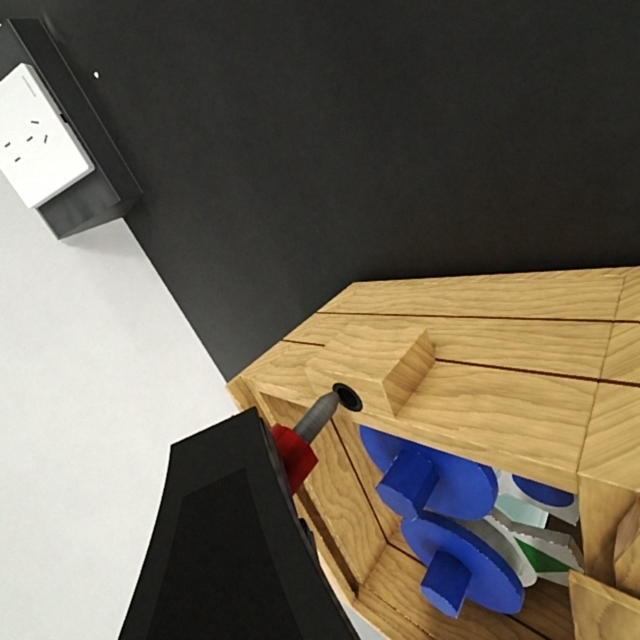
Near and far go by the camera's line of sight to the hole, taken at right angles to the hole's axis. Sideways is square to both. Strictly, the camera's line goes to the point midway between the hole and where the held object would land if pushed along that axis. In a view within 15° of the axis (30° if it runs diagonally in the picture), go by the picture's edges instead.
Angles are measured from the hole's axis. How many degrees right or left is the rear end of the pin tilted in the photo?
3° right.

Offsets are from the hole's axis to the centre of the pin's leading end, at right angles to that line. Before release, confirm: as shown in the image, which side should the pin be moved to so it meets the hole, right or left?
Right

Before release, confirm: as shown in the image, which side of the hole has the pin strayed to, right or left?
Left

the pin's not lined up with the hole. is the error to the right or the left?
to the left

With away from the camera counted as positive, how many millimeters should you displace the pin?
2 mm

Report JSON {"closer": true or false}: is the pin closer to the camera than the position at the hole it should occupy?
{"closer": true}
